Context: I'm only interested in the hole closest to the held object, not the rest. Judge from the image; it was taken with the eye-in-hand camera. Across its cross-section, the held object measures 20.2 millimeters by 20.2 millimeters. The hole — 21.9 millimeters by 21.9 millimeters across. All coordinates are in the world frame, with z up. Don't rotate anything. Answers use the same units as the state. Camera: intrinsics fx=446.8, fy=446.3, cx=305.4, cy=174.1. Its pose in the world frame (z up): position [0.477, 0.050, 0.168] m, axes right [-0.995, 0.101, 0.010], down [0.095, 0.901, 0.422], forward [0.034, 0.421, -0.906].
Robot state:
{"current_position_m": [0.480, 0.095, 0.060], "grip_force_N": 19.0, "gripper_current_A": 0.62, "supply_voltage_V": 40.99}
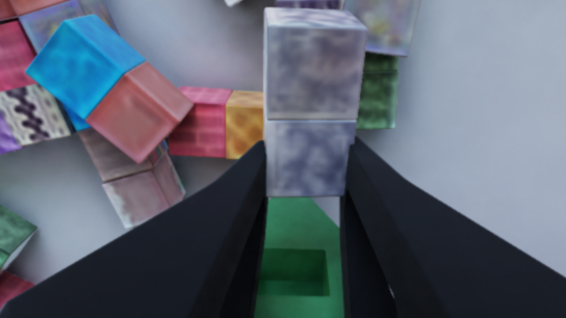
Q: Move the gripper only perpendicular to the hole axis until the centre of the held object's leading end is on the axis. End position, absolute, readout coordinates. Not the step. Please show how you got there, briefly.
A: Now at [0.480, 0.095, 0.060]
Move by [0.002, 0.000, 0.000]
x: 0.480 + 0.002 = 0.482
y: 0.095 + 0.000 = 0.095
z: 0.060 + 0.000 = 0.060
Final answer: [0.482, 0.095, 0.060]
